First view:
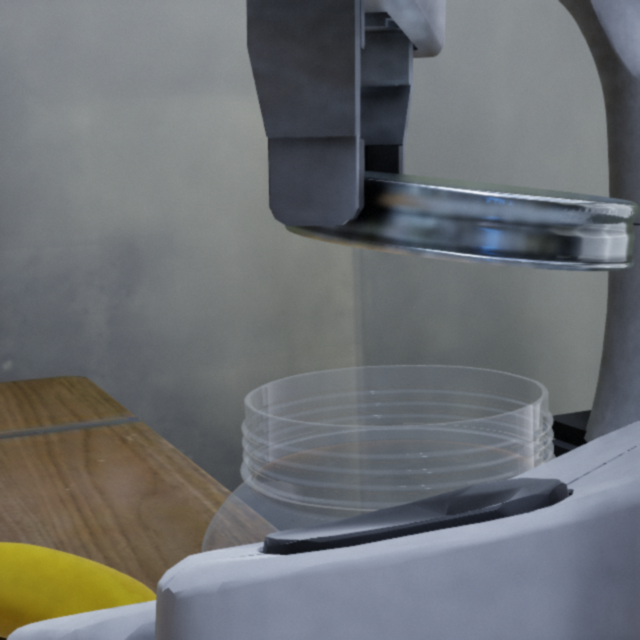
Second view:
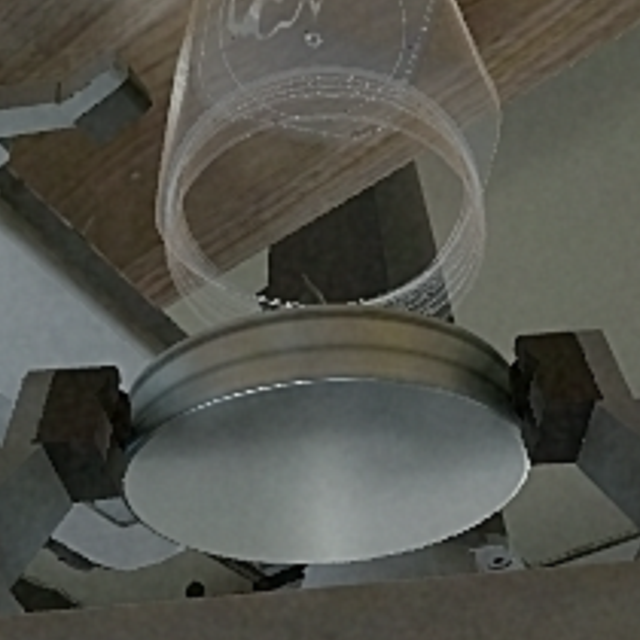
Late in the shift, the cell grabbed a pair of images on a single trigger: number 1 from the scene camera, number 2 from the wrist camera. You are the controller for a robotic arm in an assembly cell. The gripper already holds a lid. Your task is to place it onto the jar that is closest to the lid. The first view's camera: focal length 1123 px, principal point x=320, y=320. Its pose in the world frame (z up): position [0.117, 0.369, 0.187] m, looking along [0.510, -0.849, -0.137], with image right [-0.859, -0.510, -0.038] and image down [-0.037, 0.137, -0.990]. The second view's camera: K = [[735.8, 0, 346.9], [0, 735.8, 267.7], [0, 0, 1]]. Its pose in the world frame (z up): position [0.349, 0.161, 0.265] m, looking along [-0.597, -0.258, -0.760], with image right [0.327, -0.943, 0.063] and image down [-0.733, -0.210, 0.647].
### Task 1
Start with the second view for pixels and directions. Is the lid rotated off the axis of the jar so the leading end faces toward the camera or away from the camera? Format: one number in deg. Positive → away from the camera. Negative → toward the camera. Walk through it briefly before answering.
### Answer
Leading end at x=324, y=424
10 mm back along its center line: x=326, y=467
If it were straight, that would be at x=326, y=464
The difference has a component of 4.0 px away from the camera
At about 2.86 px/mm, that's 4.0 / 2.86 = 1.4 mm
Its rear end leans asin(1.4 / 10) = 8° that way, so its leading end points toward the camera
Final answer: -8

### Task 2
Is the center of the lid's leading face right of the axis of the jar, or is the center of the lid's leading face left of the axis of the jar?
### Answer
left

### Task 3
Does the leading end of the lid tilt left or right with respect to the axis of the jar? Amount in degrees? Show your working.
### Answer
Leading end at x=324, y=424
10 mm back along its center line: x=326, y=467
If it were straight, that would be at x=326, y=464
The difference has a component of 0.3 px right
At about 4.87 px/mm, that's 0.3 / 4.87 = 0.1 mm
Its rear end leans asin(0.1 / 10) = 1° that way, so its leading end points left
Final answer: left, 1°

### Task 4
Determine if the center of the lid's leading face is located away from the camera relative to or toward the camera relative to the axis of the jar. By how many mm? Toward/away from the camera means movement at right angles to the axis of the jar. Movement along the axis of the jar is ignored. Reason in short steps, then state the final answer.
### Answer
The second view: leading end at x=324, y=424, jar at x=328, y=256
The first view: leading end at x=456, y=245, jar at x=394, y=391
Let g be the gap along the axis, d the offset away from the second view's camera, and s the offset to the right in the second view
s ≈ -3.2 mm
In the second view it looks 36.0 mm out along the axis: 0.64 g + 0.77 d + 0.01 s = 36.0
In the first view it looks 35.0 mm out along the axis: 0.98 g - 0.02 d + 0.2 s = 35.0
Solving: g = 36.7 mm, d = 16.3 mm
Final answer: away, 16.3 mm
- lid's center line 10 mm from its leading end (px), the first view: x=461, y=204
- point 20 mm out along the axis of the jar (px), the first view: x=392, y=313
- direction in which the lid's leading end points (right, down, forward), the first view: [-0.10, 0.98, 0.16]
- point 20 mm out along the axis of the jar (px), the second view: x=332, y=314
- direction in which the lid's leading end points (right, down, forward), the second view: [-0.07, -0.75, 0.66]
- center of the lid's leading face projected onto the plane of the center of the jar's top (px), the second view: x=318, y=307
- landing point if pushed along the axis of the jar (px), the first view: x=459, y=394

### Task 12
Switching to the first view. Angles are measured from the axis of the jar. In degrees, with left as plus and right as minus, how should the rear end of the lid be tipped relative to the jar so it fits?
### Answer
+8°

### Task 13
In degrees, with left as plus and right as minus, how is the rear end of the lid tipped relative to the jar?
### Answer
-8°
